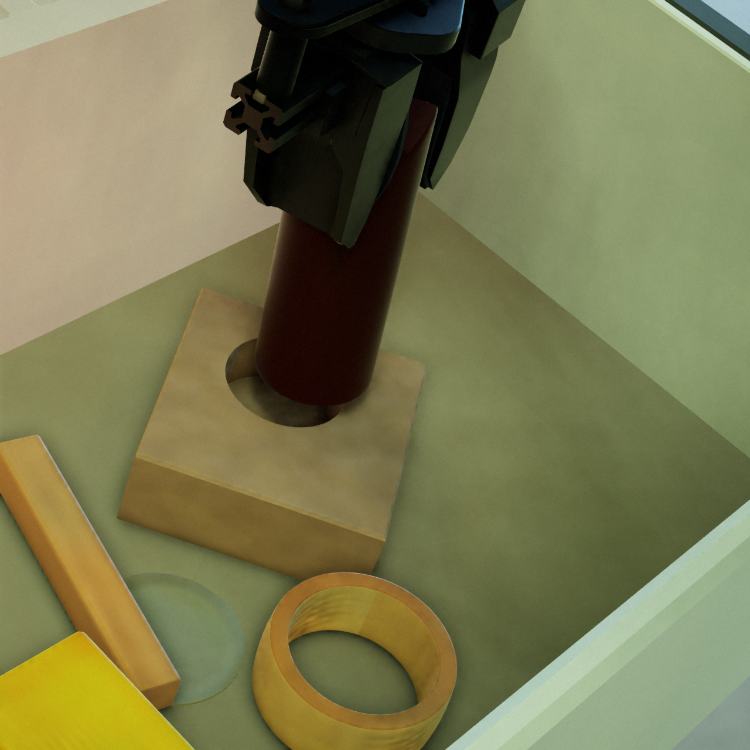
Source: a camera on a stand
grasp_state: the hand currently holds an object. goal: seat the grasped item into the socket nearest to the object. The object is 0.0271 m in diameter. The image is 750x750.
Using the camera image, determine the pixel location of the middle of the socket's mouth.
[286, 381]
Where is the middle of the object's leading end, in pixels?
[313, 367]
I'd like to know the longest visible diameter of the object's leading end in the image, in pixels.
119
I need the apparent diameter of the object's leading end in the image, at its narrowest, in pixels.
76
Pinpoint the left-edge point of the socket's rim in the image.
[227, 359]
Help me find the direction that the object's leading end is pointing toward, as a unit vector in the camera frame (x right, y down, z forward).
[-0.18, 0.75, 0.64]
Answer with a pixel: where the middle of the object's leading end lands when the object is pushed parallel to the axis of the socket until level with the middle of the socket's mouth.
[307, 383]
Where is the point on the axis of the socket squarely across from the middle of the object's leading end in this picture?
[292, 364]
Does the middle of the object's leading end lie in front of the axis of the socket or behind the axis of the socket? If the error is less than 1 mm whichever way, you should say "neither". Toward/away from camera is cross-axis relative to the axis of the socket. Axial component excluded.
behind
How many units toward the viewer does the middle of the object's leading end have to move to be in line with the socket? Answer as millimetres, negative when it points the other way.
2
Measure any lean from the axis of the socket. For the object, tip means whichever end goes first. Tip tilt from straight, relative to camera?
2° toward the camera.
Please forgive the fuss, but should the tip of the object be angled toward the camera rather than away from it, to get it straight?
No
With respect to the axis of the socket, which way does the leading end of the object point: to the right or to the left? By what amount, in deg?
6 degrees right
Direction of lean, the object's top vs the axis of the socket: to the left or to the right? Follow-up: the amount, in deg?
6 degrees left
